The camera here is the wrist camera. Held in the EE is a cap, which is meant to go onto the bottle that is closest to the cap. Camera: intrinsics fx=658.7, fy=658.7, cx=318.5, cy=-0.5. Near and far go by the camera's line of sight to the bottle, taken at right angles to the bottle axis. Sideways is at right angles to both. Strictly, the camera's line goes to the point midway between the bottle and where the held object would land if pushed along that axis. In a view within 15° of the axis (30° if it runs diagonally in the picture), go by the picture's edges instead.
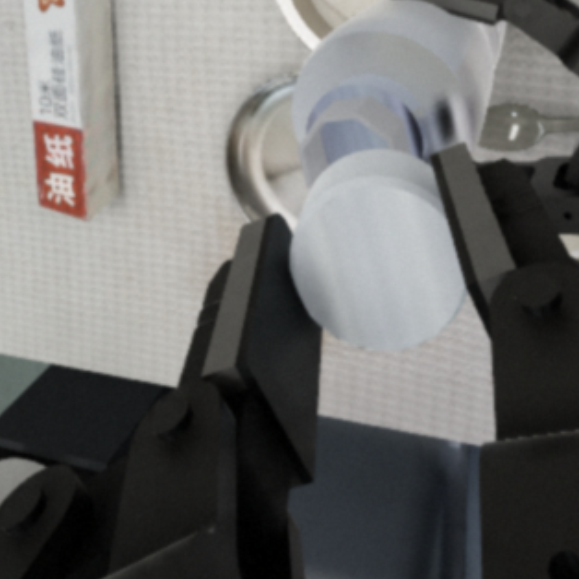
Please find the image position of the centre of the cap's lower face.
(381, 227)

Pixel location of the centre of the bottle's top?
(348, 163)

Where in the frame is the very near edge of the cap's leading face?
(419, 158)

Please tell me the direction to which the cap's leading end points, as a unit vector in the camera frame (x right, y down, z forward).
[0.13, -0.08, 0.99]

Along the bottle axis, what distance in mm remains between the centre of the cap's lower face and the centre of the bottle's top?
26.3 mm

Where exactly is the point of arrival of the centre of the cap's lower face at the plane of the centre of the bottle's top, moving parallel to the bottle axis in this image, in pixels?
(407, 171)

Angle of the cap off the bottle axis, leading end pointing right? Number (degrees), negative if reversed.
-7

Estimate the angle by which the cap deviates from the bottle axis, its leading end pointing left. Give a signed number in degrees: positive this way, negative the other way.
7

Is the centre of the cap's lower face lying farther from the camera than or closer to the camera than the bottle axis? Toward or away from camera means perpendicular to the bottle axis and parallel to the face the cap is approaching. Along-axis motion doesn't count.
Closer

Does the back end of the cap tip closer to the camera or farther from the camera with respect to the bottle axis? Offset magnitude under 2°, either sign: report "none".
Closer
